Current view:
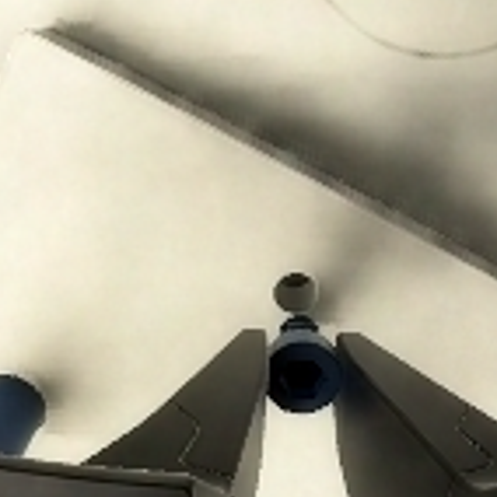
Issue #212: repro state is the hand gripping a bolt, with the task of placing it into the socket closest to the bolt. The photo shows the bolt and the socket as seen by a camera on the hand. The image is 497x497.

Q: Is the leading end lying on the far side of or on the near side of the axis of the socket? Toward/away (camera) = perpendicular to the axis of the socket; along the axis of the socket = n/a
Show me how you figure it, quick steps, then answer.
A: Leading end at (298,333), socket at (295,293)
Gap along the axis ≈ 5.2 mm
Pushed straight in, it lands at (297,322)
Its miss has a component of 28.7 px to the far side
Scale that way ≈ 4.35 px/mm
Offset = 28.7 / 4.35 = 6.6 mm
=> far side
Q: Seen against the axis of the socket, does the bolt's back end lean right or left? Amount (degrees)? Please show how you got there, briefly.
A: Leading end at (298,333)
20 mm back along its center line: (301,363)
If it were straight, that would be at (303,384)
The difference has a component of 0.3 px left
At about 5.77 px/mm, that's 0.3 / 5.77 = 0.1 mm
Its back end leans asin(0.1 / 20) = 0° that way
=> 0 deg
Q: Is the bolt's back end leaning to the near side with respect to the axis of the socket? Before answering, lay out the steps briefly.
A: If it were straight, the bolt would be seen about 27° from end-on
It's seen about 15° from end-on
Its back end leans 27 - 15 = 12° to the near side, so its leading end points to the far side
=> yes
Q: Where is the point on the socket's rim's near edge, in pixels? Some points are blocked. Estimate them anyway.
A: (294,273)
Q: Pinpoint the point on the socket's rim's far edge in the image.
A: (297,313)
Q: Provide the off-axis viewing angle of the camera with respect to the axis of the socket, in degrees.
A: 23
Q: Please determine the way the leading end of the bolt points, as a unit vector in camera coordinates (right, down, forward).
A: [0.02, -0.05, 1.00]
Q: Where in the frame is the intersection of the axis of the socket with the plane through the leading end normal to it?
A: (296,304)
